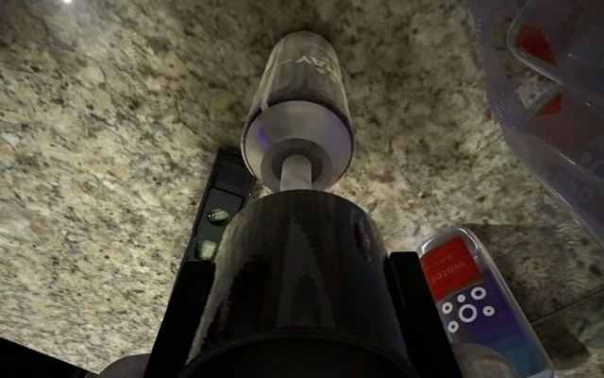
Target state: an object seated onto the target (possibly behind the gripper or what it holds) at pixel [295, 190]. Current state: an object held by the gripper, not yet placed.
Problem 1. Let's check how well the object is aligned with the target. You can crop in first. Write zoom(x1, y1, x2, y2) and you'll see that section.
zoom(150, 68, 460, 378)
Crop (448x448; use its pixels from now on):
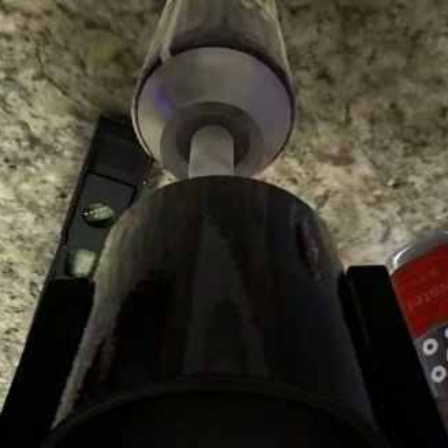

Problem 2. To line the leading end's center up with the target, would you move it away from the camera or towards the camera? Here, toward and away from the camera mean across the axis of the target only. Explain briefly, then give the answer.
Leading end at [220, 278], target at [210, 176]
Gap along the axis ≈ 31.7 mm
Pushed straight on, it lands at [222, 191]
Its miss has a component of 14.7 px away from the camera
Scale that way ≈ 3.04 px/mm
Offset = 14.7 / 3.04 = 4.8 mm
=> towards

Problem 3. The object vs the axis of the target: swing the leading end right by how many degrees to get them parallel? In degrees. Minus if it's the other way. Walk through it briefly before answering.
Leading end at [220, 278]
30 mm back along its center line: [218, 398]
If it were straight, that would be at [219, 409]
The difference has a component of 0.7 px left
At about 5.95 px/mm, that's 0.7 / 5.95 = 0.1 mm
Its rear end leans asin(0.1 / 30) = 0° that way
=> 0

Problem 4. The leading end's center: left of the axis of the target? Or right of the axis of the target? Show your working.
Leading end at [220, 278], target at [210, 176]
Gap along the axis ≈ 31.7 mm
Pushed straight on, it lands at [222, 191]
Its miss has a component of 11.5 px right
Scale that way ≈ 3.76 px/mm
Offset = 11.5 / 3.76 = 3.1 mm
=> right

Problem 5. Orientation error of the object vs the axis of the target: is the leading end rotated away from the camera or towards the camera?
away

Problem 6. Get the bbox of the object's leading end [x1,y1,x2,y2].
[101, 174, 341, 362]

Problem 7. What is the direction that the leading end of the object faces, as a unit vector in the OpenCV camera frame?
[0.01, -0.48, 0.87]

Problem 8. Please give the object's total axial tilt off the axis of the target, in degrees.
6 deg
